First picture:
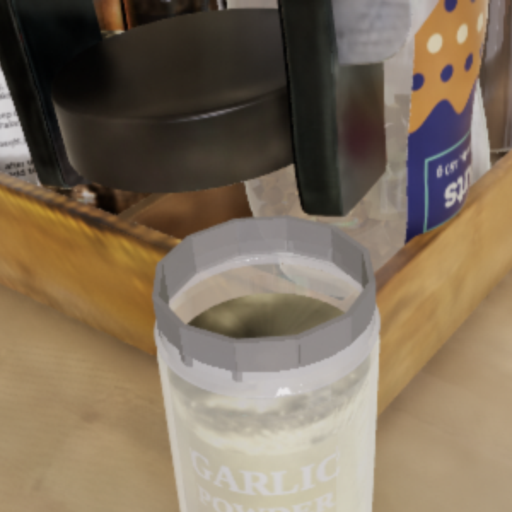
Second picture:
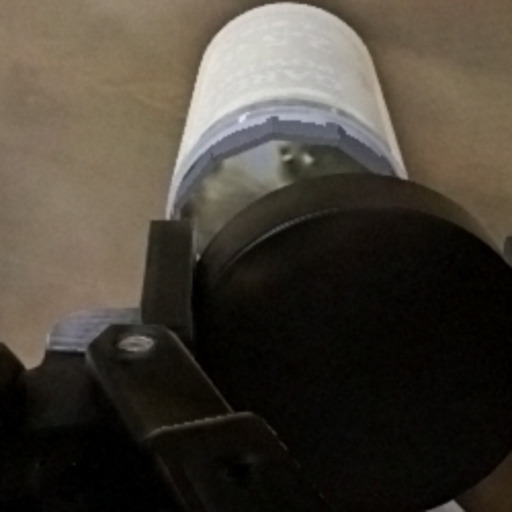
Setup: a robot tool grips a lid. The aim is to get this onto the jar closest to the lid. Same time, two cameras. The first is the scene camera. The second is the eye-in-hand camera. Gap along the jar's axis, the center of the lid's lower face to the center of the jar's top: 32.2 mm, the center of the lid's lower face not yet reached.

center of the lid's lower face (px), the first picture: (207, 126)
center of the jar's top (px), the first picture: (262, 272)
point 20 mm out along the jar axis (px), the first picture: (255, 185)
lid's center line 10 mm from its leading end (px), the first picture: (196, 73)
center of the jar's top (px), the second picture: (291, 249)
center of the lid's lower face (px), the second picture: (349, 327)
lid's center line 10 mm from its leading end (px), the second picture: (360, 360)
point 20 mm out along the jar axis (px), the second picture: (295, 300)
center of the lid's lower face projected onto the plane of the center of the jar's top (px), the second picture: (334, 239)
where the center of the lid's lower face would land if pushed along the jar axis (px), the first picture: (224, 271)
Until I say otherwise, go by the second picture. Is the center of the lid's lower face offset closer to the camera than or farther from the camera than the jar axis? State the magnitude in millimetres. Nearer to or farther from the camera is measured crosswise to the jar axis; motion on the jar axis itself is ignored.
closer, 1.1 mm
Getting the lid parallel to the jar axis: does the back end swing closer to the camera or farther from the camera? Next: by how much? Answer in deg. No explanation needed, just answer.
farther, 0.1 degrees
